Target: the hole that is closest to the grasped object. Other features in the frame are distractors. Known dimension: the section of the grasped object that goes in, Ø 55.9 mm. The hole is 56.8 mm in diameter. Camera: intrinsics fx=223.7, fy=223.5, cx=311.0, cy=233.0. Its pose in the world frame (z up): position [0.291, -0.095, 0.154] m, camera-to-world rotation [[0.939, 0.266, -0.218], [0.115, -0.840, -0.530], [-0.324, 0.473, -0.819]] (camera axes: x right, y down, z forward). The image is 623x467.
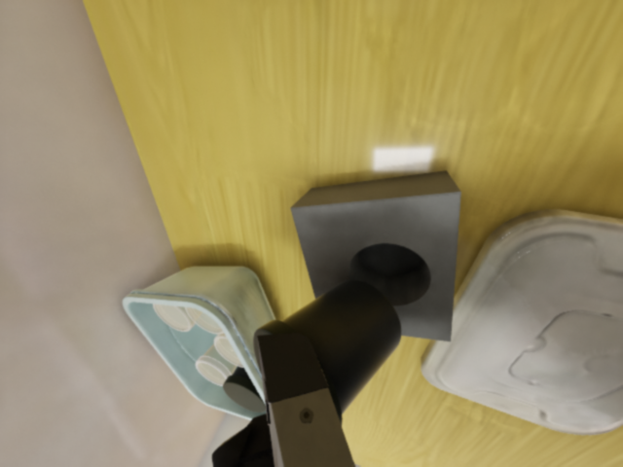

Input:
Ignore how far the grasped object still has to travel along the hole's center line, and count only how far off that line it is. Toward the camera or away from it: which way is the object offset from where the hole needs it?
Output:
Away
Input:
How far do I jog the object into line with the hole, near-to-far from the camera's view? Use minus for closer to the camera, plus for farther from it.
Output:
-21.7 mm
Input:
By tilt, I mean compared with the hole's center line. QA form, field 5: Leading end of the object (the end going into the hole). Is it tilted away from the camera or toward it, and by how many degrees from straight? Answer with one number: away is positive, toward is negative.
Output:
7°
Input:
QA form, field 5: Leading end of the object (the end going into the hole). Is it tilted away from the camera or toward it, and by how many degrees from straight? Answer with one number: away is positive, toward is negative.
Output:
7°
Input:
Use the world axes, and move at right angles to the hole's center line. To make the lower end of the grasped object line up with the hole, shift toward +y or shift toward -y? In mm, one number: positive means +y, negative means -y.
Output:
23.4
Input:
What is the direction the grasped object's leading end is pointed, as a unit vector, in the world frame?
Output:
[0.47, -0.02, -0.88]
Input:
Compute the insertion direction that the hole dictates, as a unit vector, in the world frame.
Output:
[0.00, 0.00, -1.00]
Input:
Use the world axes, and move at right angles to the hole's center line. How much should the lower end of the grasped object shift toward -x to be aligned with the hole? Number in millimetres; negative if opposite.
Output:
-7.6
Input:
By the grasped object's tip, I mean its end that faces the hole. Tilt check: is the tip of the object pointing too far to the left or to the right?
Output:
right
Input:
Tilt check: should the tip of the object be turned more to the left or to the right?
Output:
left
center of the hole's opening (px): (387, 276)
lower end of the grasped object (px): (365, 314)
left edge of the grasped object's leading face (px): (336, 296)
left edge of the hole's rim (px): (348, 270)
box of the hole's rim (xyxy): [348, 243, 430, 305]
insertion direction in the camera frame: [0.32, -0.47, 0.82]
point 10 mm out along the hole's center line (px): (386, 286)
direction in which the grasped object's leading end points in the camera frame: [0.73, -0.27, 0.63]
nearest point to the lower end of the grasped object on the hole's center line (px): (385, 295)
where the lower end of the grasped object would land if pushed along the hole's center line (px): (368, 295)
